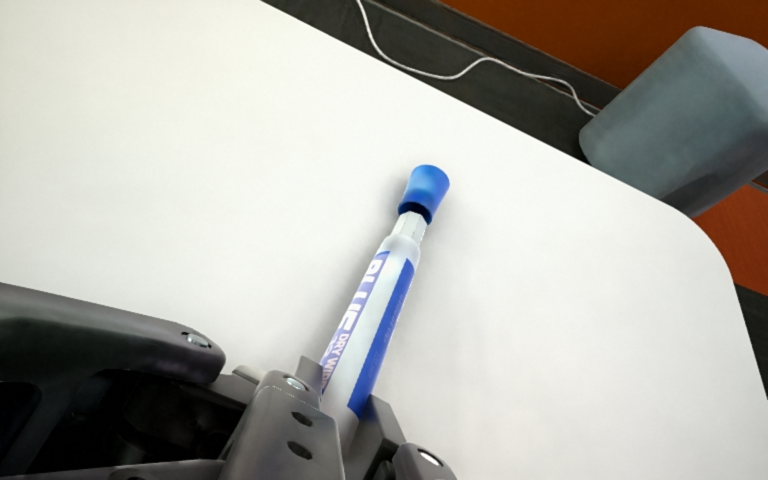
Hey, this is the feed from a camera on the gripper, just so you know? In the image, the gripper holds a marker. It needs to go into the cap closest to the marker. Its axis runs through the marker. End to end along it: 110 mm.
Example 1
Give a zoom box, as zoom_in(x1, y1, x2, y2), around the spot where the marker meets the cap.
zoom_in(330, 180, 490, 340)
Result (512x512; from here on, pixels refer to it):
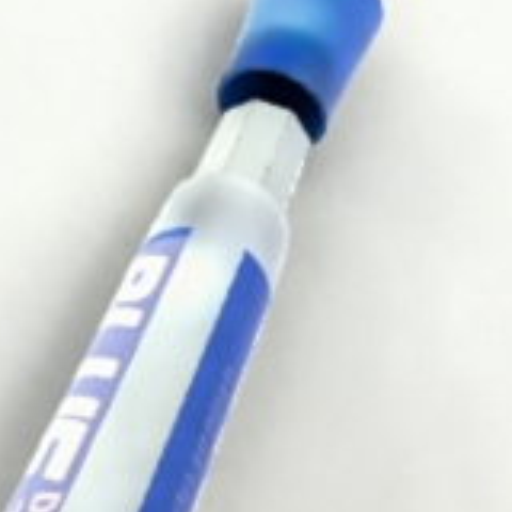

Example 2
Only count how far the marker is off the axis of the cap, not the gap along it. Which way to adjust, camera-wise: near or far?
Near.

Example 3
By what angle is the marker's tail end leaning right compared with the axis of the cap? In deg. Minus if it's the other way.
0

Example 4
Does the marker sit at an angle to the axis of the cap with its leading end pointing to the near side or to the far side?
far side

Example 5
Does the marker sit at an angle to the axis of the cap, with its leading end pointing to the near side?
no
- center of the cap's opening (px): (271, 109)
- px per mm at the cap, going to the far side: 5.1
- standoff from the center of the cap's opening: 4 mm
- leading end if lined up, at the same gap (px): (262, 129)
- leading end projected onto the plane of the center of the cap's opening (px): (272, 121)
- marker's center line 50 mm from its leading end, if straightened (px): (128, 440)
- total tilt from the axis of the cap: 11°
